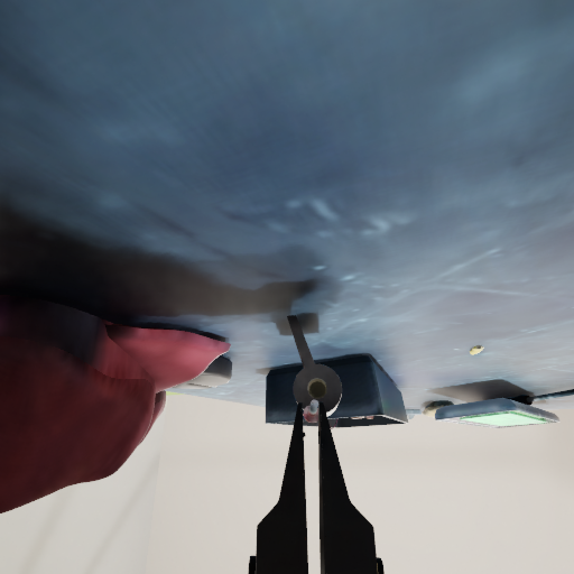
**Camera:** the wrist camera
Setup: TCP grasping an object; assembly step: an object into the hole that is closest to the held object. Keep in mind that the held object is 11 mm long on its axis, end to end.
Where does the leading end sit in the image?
(311, 415)
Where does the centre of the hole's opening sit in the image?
(317, 388)
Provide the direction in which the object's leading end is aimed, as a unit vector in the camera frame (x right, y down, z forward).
[-0.04, 0.64, 0.77]
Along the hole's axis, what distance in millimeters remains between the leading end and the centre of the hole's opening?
Hard to tell when looking along the axis: about 0 to 11 mm. A side view would help.
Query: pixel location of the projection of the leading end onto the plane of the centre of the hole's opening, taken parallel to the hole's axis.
(311, 416)
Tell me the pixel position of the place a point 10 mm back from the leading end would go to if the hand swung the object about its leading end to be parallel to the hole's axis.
(310, 414)
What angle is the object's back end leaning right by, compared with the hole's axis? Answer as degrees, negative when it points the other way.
+8
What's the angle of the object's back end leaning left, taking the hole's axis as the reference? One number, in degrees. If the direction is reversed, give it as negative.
-8
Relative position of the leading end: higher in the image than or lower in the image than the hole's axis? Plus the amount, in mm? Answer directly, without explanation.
lower, 9.3 mm
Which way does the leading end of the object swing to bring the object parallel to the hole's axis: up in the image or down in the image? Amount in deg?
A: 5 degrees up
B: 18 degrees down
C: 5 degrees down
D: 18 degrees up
D
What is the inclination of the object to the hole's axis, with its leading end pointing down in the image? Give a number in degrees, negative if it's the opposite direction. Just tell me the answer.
+18
